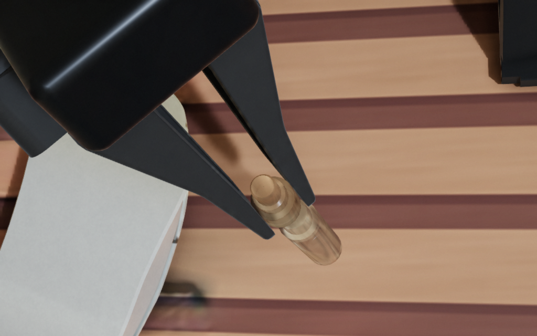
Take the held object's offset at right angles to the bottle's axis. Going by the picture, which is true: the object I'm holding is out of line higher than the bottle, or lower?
higher
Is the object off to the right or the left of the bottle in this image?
The left
